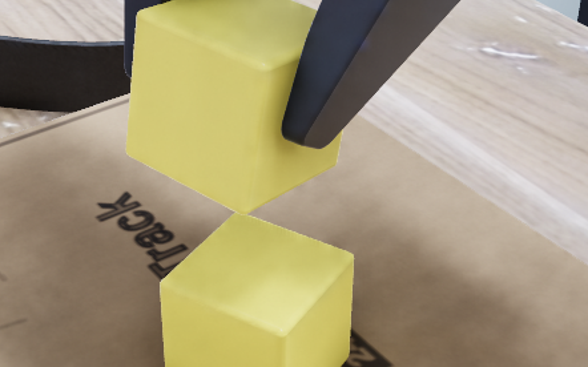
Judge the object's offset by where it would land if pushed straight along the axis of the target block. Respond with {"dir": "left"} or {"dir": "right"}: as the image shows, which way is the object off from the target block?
{"dir": "left"}
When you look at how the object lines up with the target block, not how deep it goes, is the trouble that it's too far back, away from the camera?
No
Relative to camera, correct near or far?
Far
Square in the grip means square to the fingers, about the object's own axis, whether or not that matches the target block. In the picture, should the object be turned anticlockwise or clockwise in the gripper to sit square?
anticlockwise
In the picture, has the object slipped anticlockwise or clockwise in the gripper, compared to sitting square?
clockwise
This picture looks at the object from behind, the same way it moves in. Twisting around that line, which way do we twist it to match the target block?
Counterclockwise.
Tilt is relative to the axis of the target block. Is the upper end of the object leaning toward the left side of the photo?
No
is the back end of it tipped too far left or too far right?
right
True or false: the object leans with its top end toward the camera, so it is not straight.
False
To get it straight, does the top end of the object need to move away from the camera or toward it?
Toward
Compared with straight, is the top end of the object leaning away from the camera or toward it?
Away
